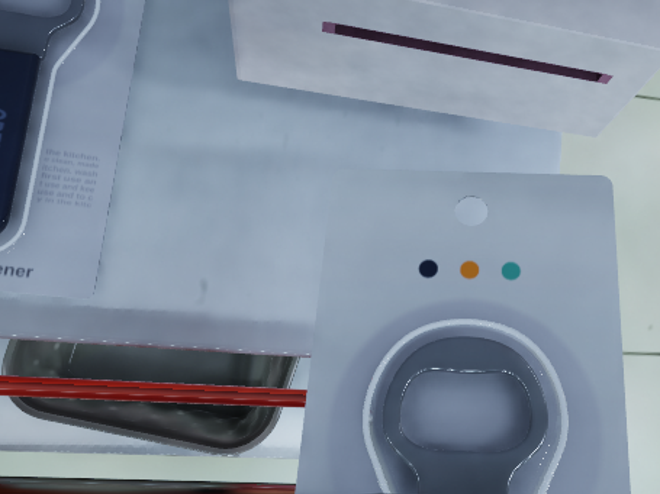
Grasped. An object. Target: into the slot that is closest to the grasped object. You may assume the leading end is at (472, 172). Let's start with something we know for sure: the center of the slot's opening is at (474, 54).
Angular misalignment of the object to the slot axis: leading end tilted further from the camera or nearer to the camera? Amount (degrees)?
1.7° further
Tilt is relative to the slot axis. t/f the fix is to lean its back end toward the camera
false
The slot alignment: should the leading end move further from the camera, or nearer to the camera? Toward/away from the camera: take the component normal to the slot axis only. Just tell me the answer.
Nearer
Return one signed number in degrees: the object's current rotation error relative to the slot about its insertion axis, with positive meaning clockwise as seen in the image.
-15.0
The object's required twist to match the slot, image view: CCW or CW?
CW
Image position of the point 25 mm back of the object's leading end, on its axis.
(469, 263)
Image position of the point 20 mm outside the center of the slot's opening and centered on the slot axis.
(472, 118)
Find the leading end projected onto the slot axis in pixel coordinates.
(471, 168)
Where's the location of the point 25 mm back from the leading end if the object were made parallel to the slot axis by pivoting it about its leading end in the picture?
(470, 264)
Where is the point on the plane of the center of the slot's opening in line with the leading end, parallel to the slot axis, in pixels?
(474, 60)
